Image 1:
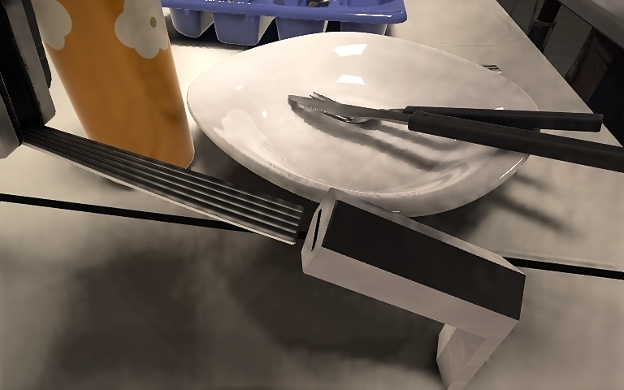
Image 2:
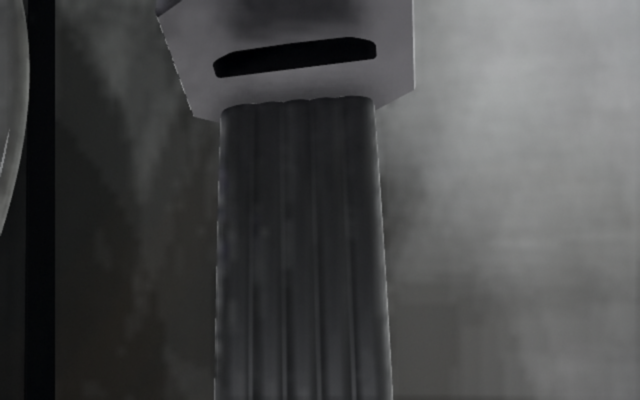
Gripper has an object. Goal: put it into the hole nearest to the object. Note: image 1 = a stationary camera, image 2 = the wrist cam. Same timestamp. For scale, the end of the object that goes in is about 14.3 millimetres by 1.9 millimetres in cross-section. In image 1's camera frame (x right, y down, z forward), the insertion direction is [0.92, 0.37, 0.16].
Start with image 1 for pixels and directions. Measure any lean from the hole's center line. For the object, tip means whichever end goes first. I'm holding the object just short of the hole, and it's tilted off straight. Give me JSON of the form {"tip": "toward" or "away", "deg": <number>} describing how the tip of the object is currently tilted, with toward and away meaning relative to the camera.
{"tip": "toward", "deg": 6}

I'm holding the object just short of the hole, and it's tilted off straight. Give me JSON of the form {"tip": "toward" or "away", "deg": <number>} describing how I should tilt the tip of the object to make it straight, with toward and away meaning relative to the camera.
{"tip": "away", "deg": 6}

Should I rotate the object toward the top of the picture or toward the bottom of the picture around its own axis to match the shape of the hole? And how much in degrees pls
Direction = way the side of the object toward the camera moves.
up, 2°

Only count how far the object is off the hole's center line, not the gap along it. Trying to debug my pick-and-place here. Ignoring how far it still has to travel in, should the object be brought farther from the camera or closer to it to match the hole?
Closer

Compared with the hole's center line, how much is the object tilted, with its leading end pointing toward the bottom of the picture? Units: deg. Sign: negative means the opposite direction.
-3

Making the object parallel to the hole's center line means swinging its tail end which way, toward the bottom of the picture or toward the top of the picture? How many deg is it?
up, 3°
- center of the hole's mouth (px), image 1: (317, 227)
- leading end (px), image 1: (301, 225)
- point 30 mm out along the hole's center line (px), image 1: (217, 189)
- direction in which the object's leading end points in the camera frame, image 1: [0.95, 0.32, 0.06]
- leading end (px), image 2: (297, 100)
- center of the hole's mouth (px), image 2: (293, 56)
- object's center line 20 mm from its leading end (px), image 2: (301, 300)
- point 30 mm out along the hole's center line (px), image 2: (309, 344)
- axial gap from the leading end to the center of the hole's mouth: 0.4 cm
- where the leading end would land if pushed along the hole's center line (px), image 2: (295, 67)
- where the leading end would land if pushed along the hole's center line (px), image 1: (315, 230)
